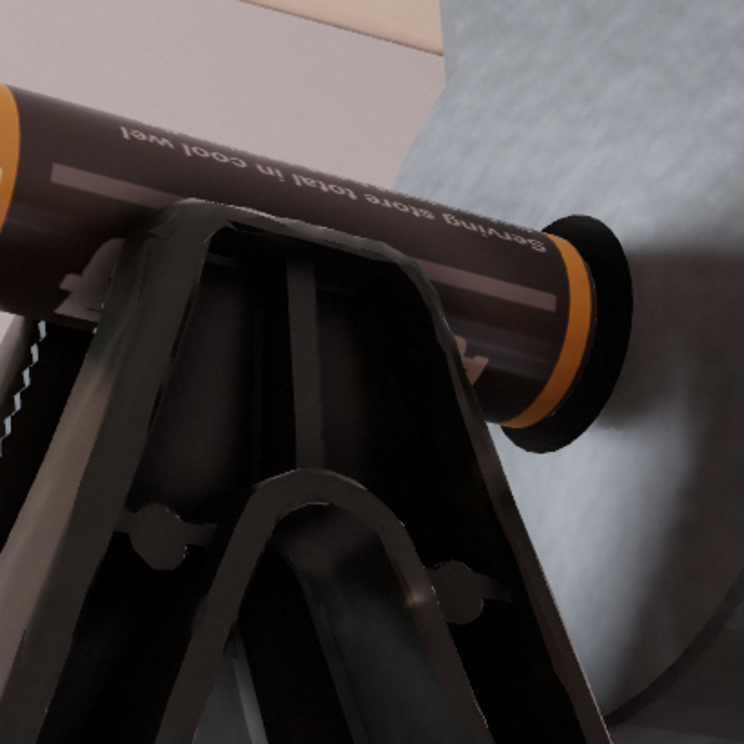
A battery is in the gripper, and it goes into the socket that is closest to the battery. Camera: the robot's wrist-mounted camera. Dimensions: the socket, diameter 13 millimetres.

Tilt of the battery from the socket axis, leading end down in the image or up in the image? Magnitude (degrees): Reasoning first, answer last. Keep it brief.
Leading end at (545, 334)
20 mm back along its center line: (210, 249)
If it were straight, that would be at (210, 252)
The difference has a component of 2.3 px up in the image
At about 20.91 px/mm, that's 2.3 / 20.91 = 0.1 mm
Its tail end leans asin(0.1 / 20) = 0° that way
Answer: 0°
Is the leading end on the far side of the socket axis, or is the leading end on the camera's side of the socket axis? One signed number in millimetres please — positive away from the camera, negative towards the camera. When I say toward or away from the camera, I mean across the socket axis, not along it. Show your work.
Leading end at (545, 334), socket at (557, 333)
Gap along the axis ≈ 2.9 mm
Pushed straight in, it lands at (590, 345)
Its miss has a component of 34.8 px towards the camera
Scale that way ≈ 10.87 px/mm
Offset = 34.8 / 10.87 = 3.2 mm
Answer: -3.2
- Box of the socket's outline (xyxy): [486, 215, 632, 453]
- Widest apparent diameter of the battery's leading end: 196 px
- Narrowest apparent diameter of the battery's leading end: 110 px
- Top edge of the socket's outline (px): (586, 214)
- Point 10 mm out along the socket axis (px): (402, 294)
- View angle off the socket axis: 55°
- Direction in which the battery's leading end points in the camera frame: [0.81, 0.24, 0.54]
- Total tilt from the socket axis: 0°
